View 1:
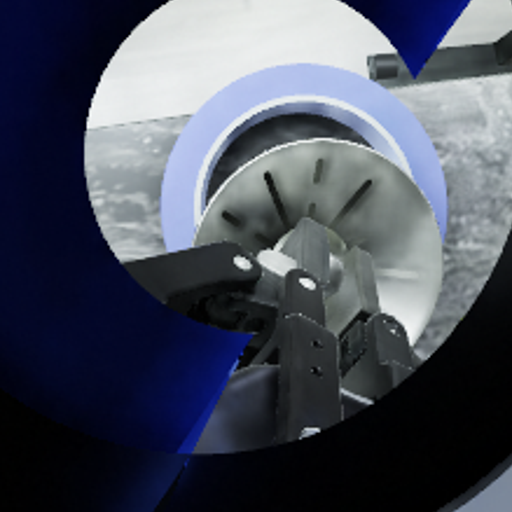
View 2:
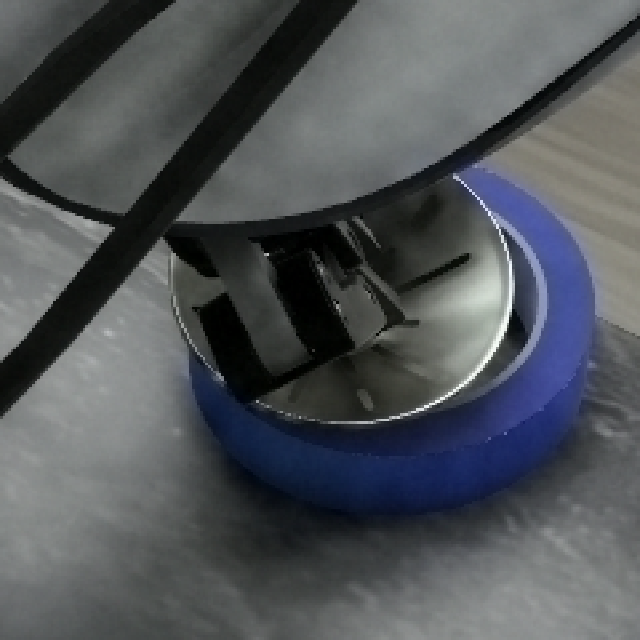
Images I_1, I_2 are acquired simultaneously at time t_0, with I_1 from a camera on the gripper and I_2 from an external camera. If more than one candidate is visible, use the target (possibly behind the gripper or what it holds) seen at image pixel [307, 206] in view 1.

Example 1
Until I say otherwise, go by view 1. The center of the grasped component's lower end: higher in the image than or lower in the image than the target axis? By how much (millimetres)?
lower, 19.8 mm
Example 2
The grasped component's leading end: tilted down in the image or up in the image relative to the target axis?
up
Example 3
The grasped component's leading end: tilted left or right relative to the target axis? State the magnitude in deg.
left, 9°
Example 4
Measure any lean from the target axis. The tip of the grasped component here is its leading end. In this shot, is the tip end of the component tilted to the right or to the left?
It's tilted to the left.
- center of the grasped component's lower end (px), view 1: (309, 264)
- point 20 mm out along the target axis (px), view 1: (313, 206)
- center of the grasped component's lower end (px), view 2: (336, 311)
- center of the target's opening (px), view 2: (388, 293)
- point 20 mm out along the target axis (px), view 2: (390, 240)
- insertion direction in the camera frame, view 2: [0.07, 0.65, 0.75]
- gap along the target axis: 9.5 mm
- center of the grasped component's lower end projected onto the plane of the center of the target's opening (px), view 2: (336, 336)
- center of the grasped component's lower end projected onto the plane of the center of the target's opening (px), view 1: (306, 262)
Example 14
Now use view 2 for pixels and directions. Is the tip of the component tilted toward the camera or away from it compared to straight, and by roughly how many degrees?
Away from the camera, 9°
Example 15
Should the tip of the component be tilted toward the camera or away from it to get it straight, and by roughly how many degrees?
Toward the camera, 9°
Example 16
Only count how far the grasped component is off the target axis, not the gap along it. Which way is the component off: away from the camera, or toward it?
toward
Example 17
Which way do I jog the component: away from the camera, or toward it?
away
